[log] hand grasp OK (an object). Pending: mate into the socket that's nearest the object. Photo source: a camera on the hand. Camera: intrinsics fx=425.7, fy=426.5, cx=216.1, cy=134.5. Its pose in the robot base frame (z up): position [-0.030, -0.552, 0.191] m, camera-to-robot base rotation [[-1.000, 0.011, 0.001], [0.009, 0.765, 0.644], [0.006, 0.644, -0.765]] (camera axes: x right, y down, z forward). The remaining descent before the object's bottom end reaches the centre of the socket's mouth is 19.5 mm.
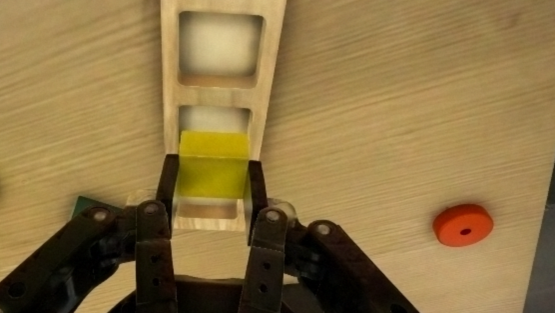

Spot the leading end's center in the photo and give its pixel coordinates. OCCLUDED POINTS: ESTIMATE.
(213, 153)
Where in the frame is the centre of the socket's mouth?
(213, 135)
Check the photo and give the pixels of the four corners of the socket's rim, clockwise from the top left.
(177, 104), (254, 108), (245, 163), (176, 160)
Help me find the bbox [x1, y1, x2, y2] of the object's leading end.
[181, 129, 248, 174]
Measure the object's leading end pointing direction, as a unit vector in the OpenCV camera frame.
[0.02, -0.71, 0.70]
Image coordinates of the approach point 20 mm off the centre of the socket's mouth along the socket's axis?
(213, 161)
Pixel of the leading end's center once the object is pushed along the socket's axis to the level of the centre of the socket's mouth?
(213, 128)
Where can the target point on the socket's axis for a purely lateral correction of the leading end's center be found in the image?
(213, 160)
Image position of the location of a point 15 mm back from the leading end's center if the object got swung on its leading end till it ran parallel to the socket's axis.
(213, 174)
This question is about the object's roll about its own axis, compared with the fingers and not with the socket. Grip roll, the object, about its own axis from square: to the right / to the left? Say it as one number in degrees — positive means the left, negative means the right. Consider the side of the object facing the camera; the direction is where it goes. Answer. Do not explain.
+1
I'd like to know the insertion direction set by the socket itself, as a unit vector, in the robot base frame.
[0.00, 0.00, -1.00]
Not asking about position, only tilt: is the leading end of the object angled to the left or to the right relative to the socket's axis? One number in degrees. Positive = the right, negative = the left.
+2
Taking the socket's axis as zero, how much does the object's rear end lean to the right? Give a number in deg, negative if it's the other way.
-2
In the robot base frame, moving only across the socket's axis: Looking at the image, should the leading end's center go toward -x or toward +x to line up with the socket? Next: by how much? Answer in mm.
+x, 0.2 mm
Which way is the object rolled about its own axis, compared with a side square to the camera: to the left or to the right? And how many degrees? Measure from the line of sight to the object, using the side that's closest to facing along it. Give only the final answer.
right, 1°
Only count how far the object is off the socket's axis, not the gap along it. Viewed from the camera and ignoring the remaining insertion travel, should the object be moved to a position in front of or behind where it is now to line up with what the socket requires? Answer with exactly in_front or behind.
behind
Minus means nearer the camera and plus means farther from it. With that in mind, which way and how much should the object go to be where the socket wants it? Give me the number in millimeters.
+5.2 mm
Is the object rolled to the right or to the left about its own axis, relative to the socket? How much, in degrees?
left, 1°
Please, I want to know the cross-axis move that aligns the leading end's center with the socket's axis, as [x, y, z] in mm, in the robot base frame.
[0.2, 5.2, 0.0]
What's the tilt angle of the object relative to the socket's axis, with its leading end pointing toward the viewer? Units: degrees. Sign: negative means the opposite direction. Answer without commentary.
+5
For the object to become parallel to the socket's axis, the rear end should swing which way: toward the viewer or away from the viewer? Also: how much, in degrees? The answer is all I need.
toward, 5°
